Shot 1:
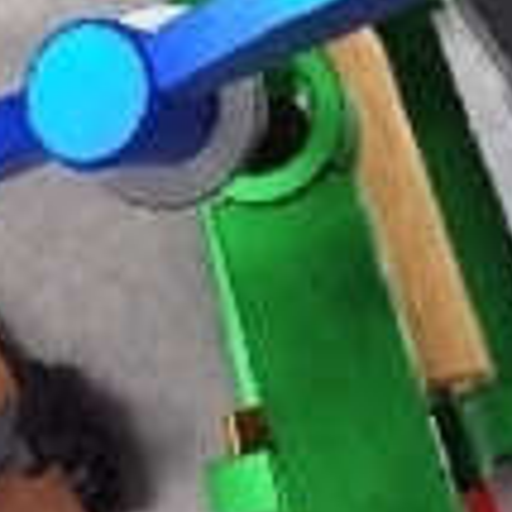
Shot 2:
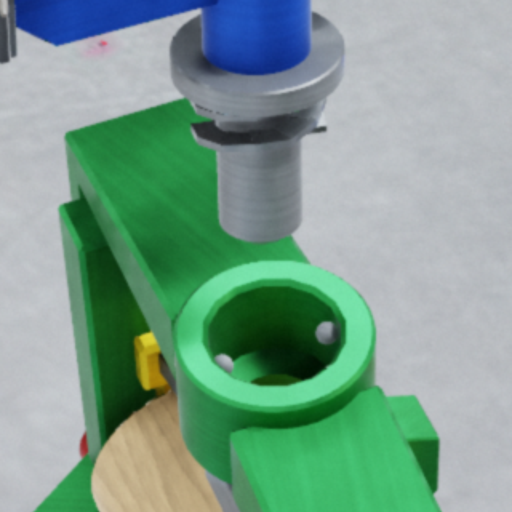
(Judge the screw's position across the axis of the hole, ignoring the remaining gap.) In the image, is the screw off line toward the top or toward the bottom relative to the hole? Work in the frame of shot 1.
Toward the bottom
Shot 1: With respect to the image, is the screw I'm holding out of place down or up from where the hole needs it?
down
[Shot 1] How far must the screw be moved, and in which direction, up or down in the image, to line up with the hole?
4.7 mm up
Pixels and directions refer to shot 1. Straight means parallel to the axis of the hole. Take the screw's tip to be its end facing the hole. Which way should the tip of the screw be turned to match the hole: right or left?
Left
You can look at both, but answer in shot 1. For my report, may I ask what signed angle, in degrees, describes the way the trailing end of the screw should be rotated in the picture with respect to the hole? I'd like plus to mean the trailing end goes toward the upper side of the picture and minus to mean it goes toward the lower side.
+10.3°
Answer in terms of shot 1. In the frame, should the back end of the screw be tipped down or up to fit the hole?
up
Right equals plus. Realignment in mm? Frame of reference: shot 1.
-0.8 mm
